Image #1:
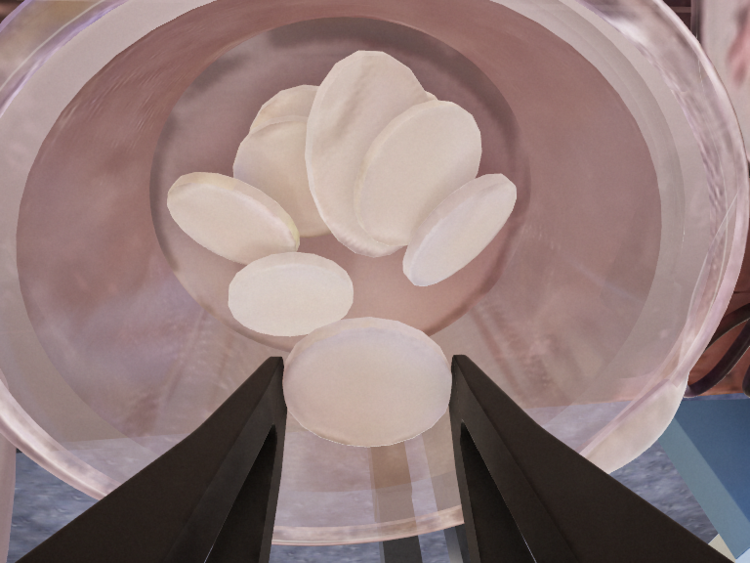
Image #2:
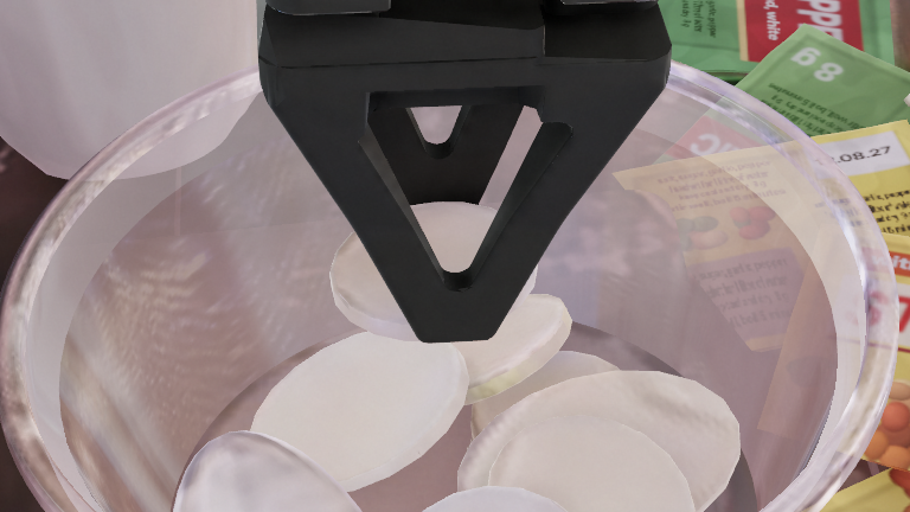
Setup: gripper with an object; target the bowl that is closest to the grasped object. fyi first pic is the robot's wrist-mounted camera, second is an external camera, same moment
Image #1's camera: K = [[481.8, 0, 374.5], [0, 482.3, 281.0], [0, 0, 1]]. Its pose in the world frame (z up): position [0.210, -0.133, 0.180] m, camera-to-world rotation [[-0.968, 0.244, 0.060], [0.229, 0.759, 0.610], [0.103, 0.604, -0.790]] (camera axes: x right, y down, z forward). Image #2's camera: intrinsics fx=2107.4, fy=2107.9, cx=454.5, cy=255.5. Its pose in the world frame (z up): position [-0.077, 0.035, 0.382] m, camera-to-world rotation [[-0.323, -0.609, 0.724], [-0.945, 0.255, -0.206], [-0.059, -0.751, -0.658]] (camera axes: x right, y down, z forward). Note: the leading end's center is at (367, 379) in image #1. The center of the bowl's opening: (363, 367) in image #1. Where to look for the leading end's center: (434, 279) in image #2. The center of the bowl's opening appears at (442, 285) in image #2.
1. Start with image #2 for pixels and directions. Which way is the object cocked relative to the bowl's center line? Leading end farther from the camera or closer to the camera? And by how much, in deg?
Closer, 3°
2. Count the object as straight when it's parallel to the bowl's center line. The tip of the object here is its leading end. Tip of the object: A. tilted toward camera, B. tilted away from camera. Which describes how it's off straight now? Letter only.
A
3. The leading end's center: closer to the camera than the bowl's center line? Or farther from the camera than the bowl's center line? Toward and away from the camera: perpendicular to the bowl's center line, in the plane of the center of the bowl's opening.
Closer
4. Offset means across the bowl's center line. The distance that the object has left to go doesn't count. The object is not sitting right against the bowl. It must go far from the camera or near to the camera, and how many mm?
Far from the camera, by 0.8 mm.
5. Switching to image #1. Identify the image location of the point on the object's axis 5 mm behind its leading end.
(368, 396)
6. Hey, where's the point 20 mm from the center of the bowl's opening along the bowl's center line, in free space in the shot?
(371, 439)
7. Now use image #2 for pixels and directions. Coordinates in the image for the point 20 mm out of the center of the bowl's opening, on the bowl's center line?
(436, 208)
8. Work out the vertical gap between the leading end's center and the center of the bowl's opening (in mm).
2.4 mm
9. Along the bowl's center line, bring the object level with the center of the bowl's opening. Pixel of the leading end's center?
(435, 288)
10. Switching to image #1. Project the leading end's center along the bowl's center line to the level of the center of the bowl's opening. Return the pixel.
(366, 371)
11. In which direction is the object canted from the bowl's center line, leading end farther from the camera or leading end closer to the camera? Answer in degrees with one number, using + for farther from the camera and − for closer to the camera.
0
